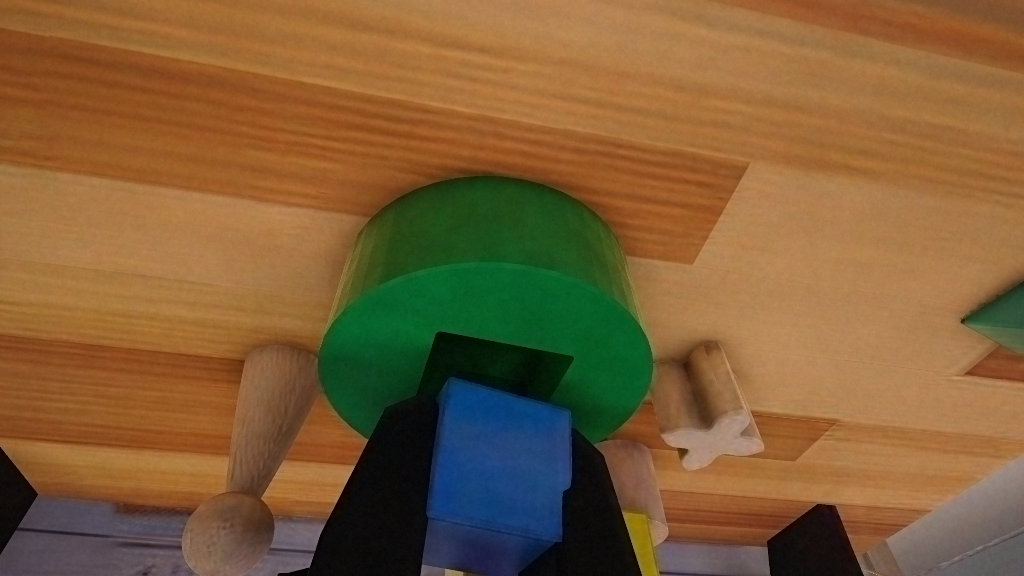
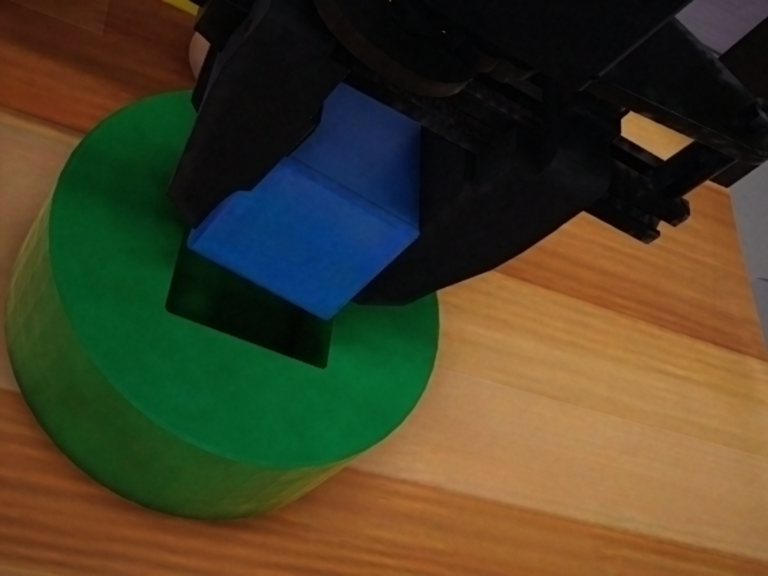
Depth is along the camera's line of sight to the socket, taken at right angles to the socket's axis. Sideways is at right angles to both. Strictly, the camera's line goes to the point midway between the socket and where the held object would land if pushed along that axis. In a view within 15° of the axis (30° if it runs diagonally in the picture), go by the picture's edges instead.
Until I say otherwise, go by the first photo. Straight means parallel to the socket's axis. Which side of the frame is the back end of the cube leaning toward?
Left

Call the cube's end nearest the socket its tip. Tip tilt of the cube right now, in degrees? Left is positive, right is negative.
-5°

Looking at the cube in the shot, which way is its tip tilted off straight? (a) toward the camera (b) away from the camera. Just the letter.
a

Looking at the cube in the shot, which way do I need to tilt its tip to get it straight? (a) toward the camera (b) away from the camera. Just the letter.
b

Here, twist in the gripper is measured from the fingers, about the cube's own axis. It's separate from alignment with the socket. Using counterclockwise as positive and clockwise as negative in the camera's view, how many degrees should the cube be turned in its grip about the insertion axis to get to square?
+6°

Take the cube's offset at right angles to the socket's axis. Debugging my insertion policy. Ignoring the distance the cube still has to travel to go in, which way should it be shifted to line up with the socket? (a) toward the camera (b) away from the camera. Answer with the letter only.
a

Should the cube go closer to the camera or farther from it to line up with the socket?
Closer

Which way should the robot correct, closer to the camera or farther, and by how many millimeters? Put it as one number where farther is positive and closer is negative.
-4.8 mm

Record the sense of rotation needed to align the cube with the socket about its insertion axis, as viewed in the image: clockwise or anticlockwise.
anticlockwise
